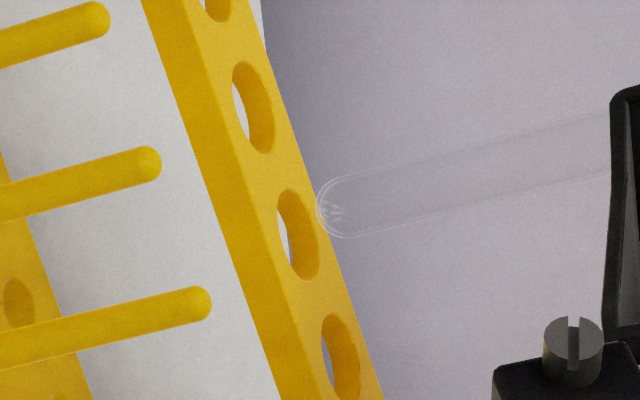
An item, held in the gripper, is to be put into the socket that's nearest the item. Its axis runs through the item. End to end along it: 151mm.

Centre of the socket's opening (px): [298, 234]
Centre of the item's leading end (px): [318, 214]
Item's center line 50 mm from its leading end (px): [515, 164]
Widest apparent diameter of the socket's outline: 94 px
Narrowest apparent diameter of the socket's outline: 34 px
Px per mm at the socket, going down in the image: 4.2
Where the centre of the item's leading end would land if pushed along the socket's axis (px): [307, 217]

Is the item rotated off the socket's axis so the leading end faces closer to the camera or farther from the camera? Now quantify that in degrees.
Farther, 0.4°

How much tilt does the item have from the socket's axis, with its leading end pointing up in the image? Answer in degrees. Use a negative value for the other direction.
0.4

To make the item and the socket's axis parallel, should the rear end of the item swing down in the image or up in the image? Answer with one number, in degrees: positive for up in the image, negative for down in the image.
0.4

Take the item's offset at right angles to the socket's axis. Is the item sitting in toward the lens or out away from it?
out

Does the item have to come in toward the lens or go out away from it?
in
